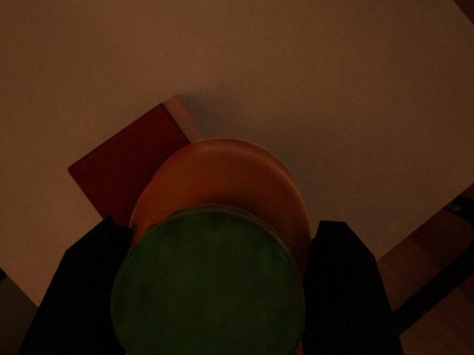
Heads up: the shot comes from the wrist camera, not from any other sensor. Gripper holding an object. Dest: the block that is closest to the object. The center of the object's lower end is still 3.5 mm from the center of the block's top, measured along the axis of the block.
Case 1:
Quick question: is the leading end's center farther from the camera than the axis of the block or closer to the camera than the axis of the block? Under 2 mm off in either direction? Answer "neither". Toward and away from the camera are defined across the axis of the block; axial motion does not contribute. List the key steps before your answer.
Leading end at (223, 213), block at (185, 238)
Gap along the axis ≈ 3.5 mm
Pushed straight on, it lands at (224, 209)
Its miss has a component of 37.0 px closer to the camera
Scale that way ≈ 3.98 px/mm
Offset = 37.0 / 3.98 = 9.3 mm
=> closer
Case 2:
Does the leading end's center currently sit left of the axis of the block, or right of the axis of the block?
right
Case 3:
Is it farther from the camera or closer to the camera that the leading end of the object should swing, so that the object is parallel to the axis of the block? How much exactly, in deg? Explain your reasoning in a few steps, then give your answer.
If it were straight, the object would be seen about 17° from end-on
It's seen about 22° from end-on
Its back end leans 22 - 17 = 5° farther from the camera, so its leading end points closer to the camera
=> farther, 5°
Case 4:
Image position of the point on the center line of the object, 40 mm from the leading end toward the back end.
(209, 304)
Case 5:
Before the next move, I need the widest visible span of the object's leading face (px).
159 px
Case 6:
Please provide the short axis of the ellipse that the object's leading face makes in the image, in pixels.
147 px
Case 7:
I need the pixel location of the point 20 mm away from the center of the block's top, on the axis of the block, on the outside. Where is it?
(175, 270)
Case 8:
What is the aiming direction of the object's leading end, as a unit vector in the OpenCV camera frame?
[0.09, -0.26, 0.96]
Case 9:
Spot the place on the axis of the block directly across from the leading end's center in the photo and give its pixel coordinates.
(184, 243)
